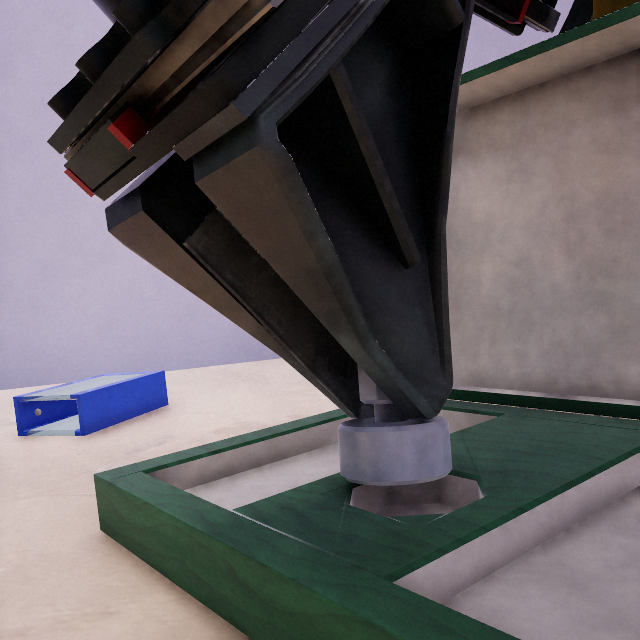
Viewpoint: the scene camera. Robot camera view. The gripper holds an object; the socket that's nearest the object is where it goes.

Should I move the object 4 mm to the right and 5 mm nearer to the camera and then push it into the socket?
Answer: No. Swing the object's upper end 7 deg nearer to the camera, pivoting on its lower end. Then make that move, and guide it straight in.
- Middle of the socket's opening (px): [414, 489]
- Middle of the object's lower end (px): [396, 474]
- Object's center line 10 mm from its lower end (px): [392, 431]
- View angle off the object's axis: 79 deg
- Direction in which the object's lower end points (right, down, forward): [0.07, 1.00, -0.06]
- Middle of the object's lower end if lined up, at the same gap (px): [413, 479]
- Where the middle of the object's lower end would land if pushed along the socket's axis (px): [397, 483]
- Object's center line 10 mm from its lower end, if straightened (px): [392, 432]
